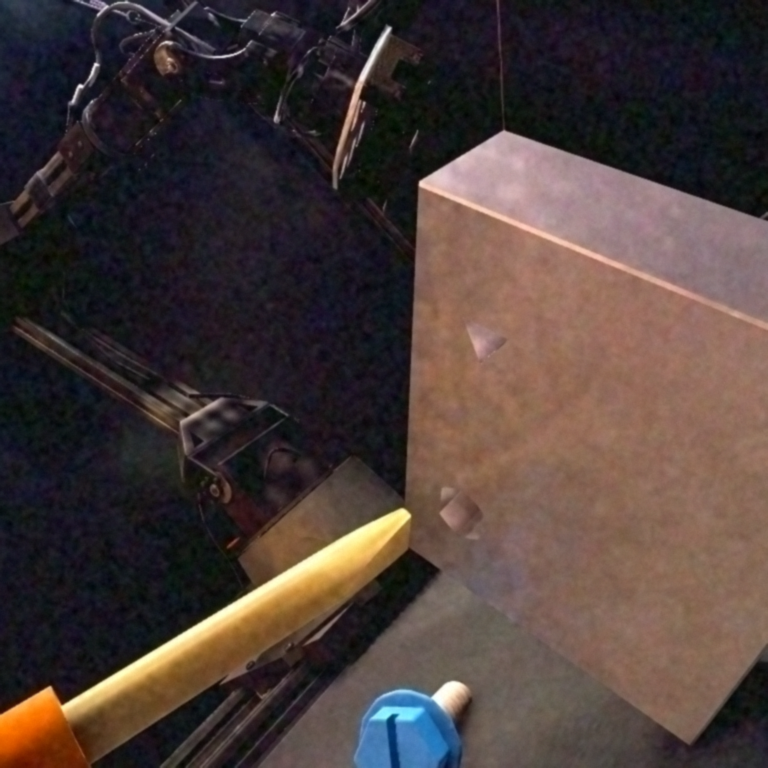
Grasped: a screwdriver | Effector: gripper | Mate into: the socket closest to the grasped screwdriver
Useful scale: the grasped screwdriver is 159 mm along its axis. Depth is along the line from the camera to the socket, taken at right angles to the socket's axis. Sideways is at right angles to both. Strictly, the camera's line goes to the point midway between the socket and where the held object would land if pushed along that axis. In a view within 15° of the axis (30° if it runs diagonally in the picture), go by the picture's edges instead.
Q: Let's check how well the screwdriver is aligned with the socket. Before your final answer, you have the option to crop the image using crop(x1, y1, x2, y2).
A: crop(230, 430, 510, 710)
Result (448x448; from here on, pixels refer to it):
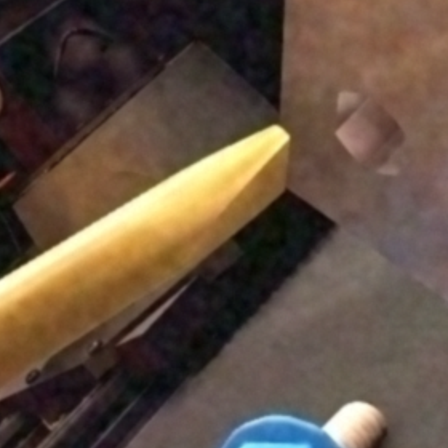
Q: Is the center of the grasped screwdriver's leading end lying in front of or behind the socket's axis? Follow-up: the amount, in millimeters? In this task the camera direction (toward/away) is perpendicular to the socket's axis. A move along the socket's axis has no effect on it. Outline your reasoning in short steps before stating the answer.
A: Leading end at (282, 156), socket at (369, 134)
Gap along the axis ≈ 10.5 mm
Pushed straight in, it lands at (327, 111)
Its miss has a component of 13.6 px away from the viewer
Scale that way ≈ 3.55 px/mm
Offset = 13.6 / 3.55 = 3.8 mm
So: behind, 3.8 mm
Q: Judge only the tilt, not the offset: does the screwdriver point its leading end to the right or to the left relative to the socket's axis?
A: right
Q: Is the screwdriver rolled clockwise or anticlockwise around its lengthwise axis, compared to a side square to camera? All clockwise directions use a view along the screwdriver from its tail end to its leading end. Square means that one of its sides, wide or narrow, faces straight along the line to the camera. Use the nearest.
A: anticlockwise
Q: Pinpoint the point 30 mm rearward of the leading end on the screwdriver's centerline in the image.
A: (104, 268)
